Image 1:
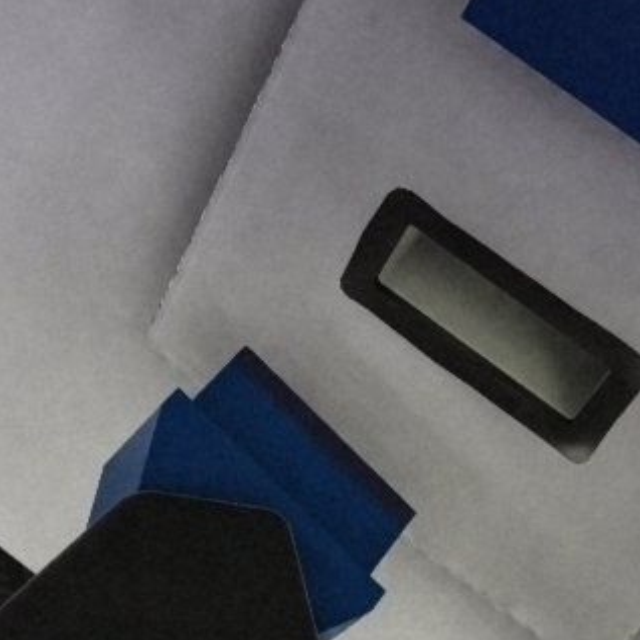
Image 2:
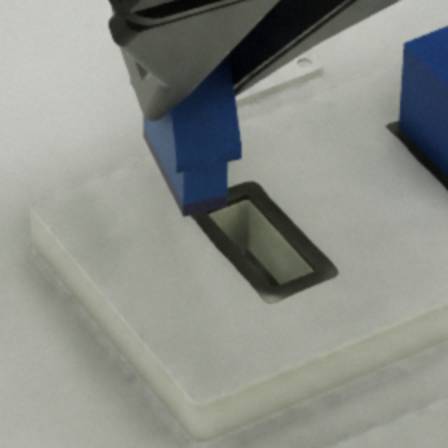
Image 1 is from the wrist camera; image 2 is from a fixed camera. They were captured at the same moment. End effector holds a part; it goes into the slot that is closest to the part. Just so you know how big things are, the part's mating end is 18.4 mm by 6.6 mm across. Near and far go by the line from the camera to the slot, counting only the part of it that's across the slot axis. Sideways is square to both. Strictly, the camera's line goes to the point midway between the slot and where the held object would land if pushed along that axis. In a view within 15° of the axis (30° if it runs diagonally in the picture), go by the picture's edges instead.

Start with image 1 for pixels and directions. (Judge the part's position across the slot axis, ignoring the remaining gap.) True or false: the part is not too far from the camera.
False
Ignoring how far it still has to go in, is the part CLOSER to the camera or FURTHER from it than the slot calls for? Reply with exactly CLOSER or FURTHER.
FURTHER
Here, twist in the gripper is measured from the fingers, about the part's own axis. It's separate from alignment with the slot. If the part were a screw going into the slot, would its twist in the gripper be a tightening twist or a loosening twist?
It would be a tightening twist of 5.9 degrees.
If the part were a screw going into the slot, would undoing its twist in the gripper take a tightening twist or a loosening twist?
It would take a loosening twist of 5.9 degrees.
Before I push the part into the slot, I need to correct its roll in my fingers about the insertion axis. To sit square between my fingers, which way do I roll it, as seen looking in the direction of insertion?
Counterclockwise
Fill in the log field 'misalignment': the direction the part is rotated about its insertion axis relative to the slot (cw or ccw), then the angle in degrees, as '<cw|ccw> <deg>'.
cw 11.6
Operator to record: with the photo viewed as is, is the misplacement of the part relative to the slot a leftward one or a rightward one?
Leftward
